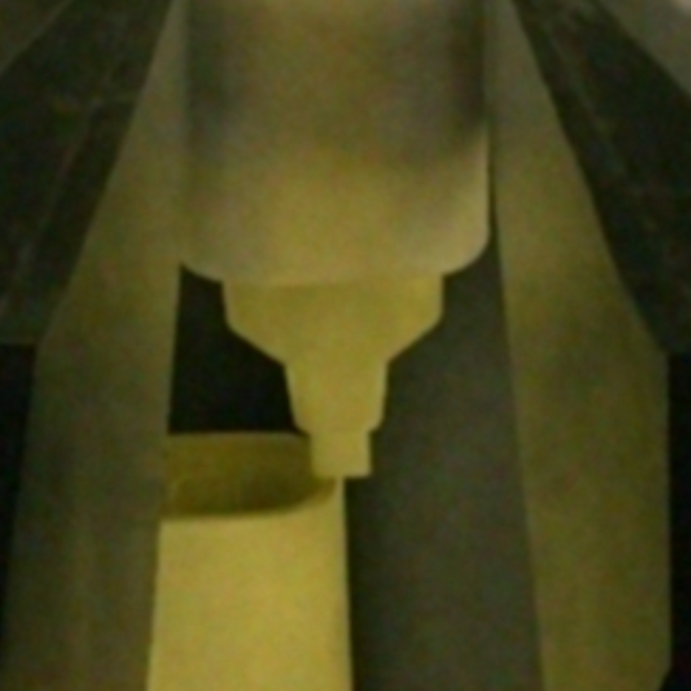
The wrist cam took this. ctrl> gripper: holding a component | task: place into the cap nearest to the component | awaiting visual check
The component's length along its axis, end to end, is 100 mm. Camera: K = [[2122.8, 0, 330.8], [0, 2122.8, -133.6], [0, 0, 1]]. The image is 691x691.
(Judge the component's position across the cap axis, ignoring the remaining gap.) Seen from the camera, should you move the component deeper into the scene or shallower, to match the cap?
Deeper
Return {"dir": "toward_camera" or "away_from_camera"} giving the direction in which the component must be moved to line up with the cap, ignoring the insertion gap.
{"dir": "away_from_camera"}
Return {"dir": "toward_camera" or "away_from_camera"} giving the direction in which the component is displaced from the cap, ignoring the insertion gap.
{"dir": "toward_camera"}
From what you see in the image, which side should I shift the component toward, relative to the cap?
The left
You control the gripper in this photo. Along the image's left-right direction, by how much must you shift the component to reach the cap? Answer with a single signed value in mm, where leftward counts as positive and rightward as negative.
+12 mm
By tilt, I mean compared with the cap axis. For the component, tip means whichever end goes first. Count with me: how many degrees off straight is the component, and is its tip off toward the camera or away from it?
13 degrees, away from the camera.
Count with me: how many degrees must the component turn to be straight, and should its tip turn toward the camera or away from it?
13 degrees, toward the camera.
